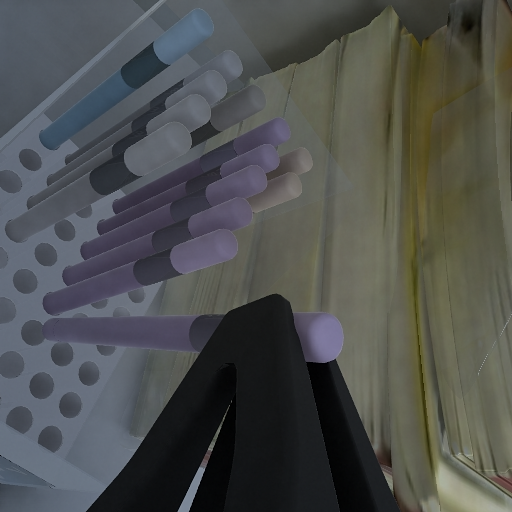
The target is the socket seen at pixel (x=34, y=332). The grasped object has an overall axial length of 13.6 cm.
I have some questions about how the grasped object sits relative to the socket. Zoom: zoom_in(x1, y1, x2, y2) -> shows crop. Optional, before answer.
zoom_in(0, 240, 130, 370)
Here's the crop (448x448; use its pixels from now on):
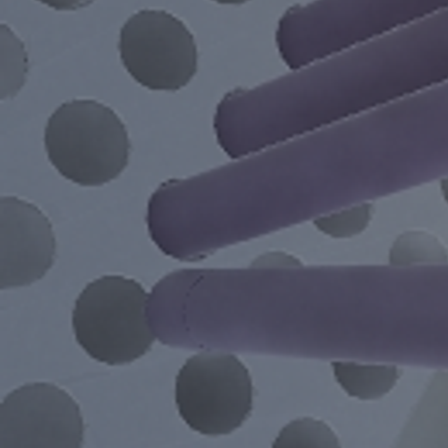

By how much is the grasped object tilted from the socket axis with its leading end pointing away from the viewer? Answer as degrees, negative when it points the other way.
10.1

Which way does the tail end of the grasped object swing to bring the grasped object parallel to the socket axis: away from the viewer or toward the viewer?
away

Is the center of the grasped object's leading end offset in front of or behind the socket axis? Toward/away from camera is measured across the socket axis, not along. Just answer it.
behind

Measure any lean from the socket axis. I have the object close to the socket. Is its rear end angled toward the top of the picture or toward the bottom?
Bottom
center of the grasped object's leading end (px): [180, 309]
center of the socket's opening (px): [117, 319]
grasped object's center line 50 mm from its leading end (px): [384, 314]
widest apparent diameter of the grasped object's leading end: 83 px
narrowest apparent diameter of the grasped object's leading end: 77 px
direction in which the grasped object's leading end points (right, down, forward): [-0.65, 0.10, 0.75]
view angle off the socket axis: 26.5 degrees
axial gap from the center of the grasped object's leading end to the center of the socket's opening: 3.3 mm
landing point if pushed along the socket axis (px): [165, 313]
